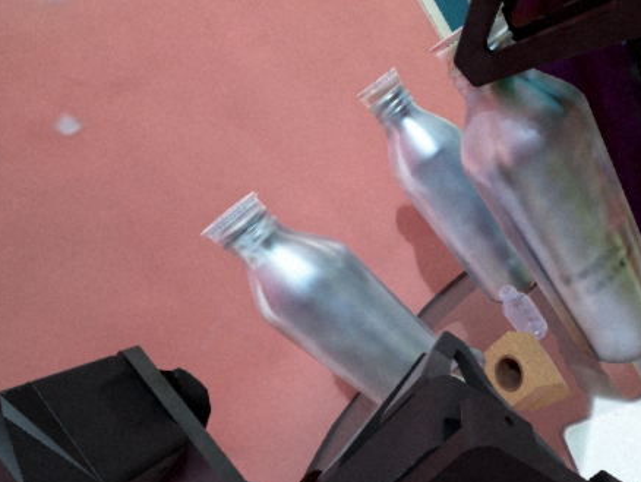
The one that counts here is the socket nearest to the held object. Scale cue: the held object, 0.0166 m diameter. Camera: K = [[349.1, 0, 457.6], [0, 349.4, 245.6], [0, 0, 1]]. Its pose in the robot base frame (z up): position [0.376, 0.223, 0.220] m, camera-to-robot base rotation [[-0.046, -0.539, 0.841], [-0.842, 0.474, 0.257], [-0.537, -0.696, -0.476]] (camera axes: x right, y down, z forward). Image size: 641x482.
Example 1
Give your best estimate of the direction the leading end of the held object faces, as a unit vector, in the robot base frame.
[0.29, -0.15, -0.95]

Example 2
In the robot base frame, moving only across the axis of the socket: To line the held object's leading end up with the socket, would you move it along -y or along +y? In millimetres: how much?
4.2 mm +y

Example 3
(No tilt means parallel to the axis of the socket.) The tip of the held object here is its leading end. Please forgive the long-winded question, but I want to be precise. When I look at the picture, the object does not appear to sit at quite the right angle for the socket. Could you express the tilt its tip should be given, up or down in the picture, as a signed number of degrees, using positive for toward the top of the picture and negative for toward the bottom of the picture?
+13.7°

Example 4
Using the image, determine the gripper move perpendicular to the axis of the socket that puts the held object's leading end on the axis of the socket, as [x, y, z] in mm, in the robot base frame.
[-4.2, 4.2, -3.9]

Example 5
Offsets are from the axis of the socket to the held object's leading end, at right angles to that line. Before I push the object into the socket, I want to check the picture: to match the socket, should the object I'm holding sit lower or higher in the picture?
lower

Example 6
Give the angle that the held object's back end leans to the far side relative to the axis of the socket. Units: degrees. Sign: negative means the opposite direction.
-5.5

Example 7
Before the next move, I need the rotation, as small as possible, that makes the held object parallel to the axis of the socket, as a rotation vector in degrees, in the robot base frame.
[-10, -11, -1]

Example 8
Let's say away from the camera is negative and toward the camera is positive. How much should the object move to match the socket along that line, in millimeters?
-2.6 mm

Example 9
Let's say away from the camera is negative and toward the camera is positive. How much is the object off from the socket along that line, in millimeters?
+2.6 mm
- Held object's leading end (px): (473, 364)
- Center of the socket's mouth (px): (508, 373)
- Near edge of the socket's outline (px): (520, 372)
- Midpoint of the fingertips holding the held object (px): (442, 348)
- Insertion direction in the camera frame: [0.69, 0.19, 0.70]
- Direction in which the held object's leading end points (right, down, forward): [0.62, 0.43, 0.65]
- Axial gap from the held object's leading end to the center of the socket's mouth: 35.4 mm
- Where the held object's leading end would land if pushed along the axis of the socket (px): (510, 361)
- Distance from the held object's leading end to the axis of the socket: 7.1 mm
